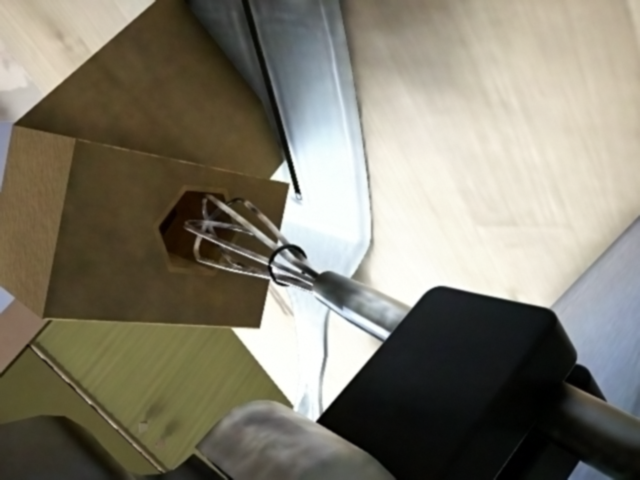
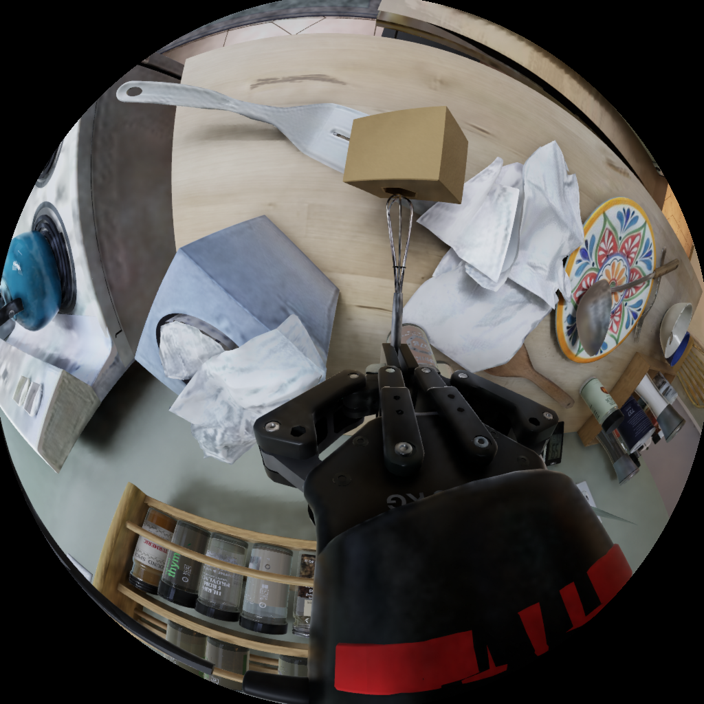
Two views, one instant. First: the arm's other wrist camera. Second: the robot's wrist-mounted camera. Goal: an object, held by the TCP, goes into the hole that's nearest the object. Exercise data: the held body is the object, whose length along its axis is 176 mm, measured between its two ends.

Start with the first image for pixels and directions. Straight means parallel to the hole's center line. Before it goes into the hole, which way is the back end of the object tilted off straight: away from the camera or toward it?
The back end is tilted 10° toward the camera.

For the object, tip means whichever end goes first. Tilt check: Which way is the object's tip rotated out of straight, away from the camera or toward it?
The tip is rotated 10° away from the camera.

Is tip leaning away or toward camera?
away

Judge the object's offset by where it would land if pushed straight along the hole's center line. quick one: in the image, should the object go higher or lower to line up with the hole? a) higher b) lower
b

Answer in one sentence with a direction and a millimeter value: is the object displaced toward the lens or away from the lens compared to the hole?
It is displaced 0.8 mm away from the lens.

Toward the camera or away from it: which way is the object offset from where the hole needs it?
Away

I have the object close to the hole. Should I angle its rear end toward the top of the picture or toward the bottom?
Top

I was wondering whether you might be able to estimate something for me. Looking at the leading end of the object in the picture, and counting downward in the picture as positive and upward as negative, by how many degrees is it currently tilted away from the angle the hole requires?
-4°

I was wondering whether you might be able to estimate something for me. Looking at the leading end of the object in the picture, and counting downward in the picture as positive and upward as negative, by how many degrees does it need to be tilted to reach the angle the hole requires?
+4°
